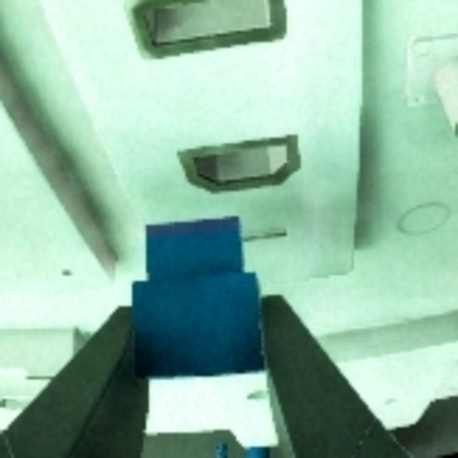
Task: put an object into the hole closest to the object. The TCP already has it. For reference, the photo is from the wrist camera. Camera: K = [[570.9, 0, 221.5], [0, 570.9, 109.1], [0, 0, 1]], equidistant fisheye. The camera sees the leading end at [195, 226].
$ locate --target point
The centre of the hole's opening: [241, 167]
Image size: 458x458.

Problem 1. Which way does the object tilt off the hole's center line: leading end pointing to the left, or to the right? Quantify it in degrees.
1.0° left

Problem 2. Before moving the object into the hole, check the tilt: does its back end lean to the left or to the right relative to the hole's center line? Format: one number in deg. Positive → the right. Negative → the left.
1.0

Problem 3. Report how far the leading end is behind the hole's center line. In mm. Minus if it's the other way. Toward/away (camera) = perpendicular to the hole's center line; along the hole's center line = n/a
-4

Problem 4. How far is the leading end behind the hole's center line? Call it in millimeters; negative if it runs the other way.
-4

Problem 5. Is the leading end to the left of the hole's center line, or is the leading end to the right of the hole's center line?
Left

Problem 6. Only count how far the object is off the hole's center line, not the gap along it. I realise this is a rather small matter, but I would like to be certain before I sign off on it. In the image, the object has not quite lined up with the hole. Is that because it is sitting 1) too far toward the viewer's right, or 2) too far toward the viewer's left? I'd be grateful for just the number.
2

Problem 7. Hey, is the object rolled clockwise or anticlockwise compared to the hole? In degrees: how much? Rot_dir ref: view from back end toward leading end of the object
1.1° anticlockwise

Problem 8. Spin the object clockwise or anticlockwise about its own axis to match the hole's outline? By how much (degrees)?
1.1° clockwise

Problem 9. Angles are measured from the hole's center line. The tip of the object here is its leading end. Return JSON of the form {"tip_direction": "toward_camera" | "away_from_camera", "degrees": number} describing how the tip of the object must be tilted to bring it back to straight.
{"tip_direction": "away_from_camera", "degrees": 15.9}

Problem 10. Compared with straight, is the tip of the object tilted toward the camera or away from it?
The tip is tilted 15.9° toward the camera.

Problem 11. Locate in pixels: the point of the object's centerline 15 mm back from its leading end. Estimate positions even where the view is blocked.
[199, 309]

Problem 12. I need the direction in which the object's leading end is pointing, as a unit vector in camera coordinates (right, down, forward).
[-0.07, -0.87, 0.48]

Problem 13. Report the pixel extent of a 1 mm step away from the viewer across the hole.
3.1

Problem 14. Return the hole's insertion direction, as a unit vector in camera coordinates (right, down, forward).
[-0.05, -0.71, 0.70]

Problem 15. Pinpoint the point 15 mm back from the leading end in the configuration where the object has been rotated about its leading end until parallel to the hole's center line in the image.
[196, 302]

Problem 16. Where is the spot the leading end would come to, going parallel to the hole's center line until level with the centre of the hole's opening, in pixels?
[193, 158]
